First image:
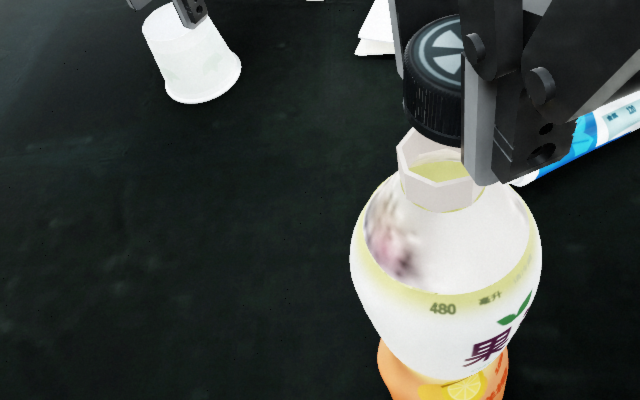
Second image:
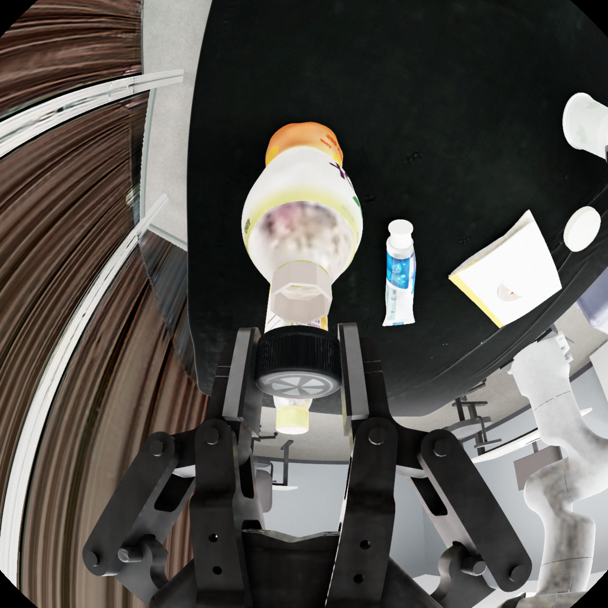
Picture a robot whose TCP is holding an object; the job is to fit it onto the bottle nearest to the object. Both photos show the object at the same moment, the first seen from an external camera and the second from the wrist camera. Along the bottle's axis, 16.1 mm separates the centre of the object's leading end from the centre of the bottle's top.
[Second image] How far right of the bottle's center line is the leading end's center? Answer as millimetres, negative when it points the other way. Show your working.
Leading end at [299, 347], bottle at [300, 305]
Gap along the axis ≈ 16.1 mm
Pushed straight on, it lands at [299, 314]
Its miss has a component of 0.5 px left
Scale that way ≈ 2.45 px/mm
Offset = 0.5 / 2.45 = 0.2 mm
=> -0.2
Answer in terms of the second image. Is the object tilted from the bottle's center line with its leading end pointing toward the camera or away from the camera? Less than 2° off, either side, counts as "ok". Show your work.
If it were straight, the object would be seen about 57° from end-on
It's seen about 62° from end-on
Its tail end leans 62 - 57 = 5° away from the camera, so its leading end points toward the camera
=> toward
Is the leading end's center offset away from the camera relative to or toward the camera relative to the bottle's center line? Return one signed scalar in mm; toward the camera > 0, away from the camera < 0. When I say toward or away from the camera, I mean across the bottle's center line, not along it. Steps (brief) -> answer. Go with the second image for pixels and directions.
The second image: leading end at [299, 347], bottle at [300, 305]
The first image: leading end at [465, 102], bottle at [442, 149]
Let g be the gap along the axis, d the offset away from the second image's camera, and s the offset to the right in the second image
s ≈ -0.2 mm
In the second image it looks 16.1 mm out along the axis: 0.75 g + 0.66 d = 16.1
In the first image it looks 5.8 mm across the axis (right is positive): 0.94 d - 0.34 s = 5.8
Solving: g = 16.1 mm, d = 6.1 mm
=> -6.1
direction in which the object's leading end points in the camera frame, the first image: [0.12, 0.59, 0.80]
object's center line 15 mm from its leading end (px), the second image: [298, 384]
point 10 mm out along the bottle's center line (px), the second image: [300, 324]
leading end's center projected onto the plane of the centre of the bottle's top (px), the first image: [463, 144]
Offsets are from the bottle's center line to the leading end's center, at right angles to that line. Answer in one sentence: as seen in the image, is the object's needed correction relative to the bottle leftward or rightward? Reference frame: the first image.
Its needed correction is leftward.
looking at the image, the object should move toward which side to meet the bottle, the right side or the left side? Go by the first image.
the left side
